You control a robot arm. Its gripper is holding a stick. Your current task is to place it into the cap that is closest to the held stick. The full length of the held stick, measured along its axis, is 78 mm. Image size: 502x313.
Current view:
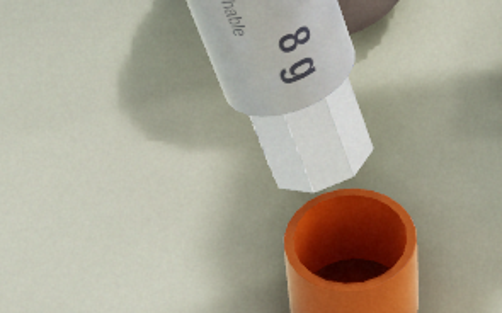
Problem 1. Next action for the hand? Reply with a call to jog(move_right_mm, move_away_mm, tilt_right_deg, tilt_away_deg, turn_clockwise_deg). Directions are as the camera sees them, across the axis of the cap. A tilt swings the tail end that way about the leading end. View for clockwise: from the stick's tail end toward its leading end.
jog(3.7, -0.9, 13, -11, 0)

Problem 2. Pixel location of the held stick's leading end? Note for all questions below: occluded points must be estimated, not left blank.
(320, 157)

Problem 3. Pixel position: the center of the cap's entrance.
(350, 238)

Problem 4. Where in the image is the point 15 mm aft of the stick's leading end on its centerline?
(292, 81)

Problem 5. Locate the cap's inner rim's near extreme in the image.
(353, 283)

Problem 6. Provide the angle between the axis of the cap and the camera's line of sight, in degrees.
38.9

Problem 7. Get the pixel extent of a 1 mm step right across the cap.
6.2

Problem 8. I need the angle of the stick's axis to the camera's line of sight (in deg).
53.8

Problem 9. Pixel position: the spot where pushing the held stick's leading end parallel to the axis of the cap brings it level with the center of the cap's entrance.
(326, 235)

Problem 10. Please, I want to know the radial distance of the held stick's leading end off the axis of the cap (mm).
4
